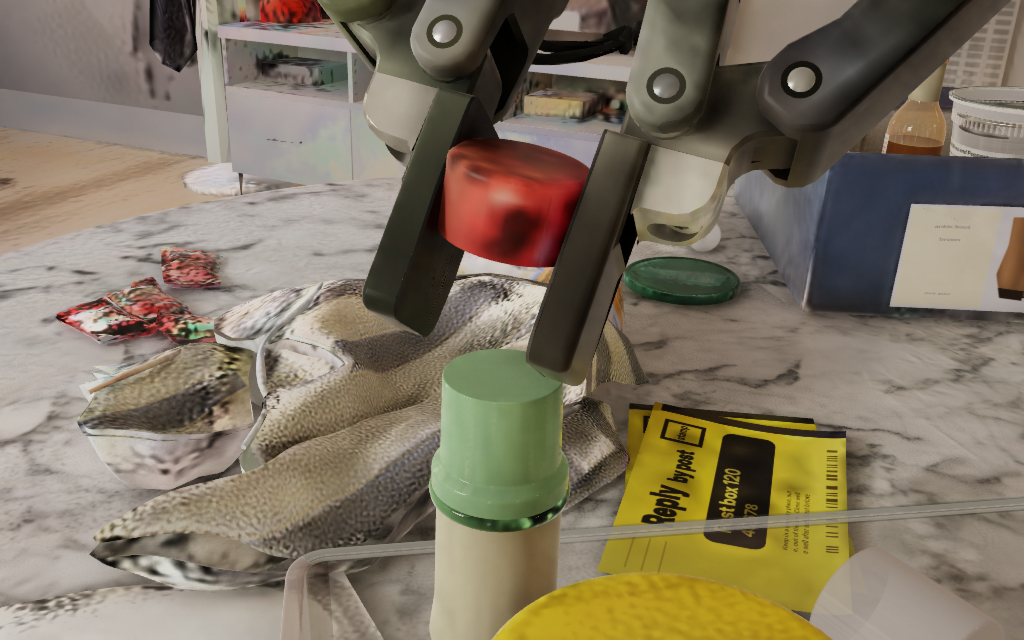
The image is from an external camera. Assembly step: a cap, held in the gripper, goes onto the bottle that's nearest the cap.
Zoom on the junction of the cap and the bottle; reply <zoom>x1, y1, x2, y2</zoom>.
<zoom>310, 60, 730, 480</zoom>
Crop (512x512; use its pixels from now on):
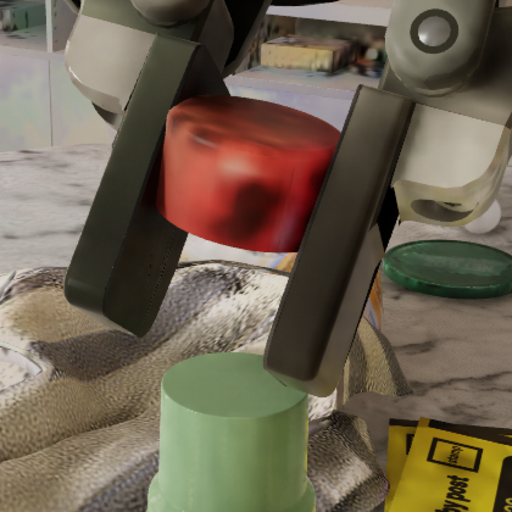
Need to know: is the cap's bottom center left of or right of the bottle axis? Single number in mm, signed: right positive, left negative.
0.3
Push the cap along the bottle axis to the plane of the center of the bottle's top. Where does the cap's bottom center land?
(237, 395)
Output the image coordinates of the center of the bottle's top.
(235, 382)
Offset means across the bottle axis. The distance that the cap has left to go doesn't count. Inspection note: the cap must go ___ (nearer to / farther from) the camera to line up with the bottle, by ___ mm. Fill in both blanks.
Farther from, 4.0 mm
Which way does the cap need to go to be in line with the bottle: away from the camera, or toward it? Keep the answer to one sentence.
It needs to go away from the camera.
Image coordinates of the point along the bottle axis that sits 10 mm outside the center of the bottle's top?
(237, 319)
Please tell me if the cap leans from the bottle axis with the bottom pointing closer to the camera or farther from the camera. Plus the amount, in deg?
3° farther
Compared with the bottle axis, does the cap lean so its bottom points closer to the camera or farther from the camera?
Farther
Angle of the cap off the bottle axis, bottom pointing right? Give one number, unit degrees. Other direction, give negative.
-10
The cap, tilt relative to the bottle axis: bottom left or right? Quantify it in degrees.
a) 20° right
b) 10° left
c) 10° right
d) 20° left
b
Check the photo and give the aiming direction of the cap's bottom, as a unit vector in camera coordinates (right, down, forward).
[-0.20, 0.88, 0.43]
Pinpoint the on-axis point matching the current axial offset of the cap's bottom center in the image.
(240, 207)
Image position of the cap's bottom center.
(243, 216)
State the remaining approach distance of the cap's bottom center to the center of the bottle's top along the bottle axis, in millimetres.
26.8 mm
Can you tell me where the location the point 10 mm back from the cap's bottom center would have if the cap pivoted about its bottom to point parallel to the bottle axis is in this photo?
(245, 143)
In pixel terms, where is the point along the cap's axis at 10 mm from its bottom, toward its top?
(258, 145)
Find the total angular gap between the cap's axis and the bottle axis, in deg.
10
